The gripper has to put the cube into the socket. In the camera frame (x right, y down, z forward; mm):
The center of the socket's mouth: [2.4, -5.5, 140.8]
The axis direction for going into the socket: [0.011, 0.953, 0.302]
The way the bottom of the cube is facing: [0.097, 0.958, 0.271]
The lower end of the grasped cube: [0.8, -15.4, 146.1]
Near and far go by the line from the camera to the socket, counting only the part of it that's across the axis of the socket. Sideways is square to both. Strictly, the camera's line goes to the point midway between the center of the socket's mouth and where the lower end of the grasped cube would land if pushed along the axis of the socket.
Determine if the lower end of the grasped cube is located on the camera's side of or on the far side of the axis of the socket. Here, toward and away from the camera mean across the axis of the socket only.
far side
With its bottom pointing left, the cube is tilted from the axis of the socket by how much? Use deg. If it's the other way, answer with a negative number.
-5
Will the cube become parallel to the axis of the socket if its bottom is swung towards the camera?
no
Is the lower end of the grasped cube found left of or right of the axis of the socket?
left
